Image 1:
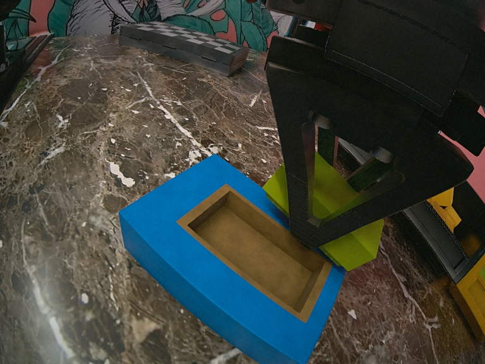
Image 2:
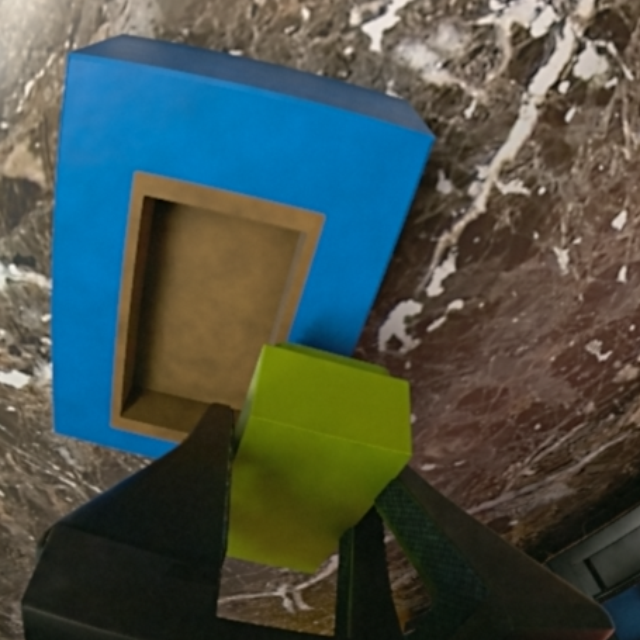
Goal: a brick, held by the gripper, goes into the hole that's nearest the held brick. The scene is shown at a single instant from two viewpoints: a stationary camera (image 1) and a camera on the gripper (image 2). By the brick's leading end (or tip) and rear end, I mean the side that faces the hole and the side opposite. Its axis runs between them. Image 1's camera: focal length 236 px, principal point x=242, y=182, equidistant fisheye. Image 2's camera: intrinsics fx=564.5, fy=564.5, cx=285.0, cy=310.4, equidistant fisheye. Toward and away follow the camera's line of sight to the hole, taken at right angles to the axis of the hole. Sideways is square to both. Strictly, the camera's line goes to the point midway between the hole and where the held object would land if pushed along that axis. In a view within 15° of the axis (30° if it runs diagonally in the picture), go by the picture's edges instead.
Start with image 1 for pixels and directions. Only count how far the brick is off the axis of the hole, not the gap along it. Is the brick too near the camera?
No
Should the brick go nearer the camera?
Yes
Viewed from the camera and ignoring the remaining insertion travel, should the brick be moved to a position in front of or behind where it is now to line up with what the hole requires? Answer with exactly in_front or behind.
in_front
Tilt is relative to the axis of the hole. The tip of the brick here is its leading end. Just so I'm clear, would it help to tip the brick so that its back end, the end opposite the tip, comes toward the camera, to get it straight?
No
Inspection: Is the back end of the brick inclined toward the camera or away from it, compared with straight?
The back end is inclined 2° toward the camera.
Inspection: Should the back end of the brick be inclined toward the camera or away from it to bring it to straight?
The back end should be inclined 2° away from the camera.
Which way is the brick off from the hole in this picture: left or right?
right
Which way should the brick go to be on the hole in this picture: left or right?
left
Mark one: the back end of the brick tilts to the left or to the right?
right
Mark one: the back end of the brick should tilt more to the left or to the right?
left
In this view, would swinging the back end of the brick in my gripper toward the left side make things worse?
No
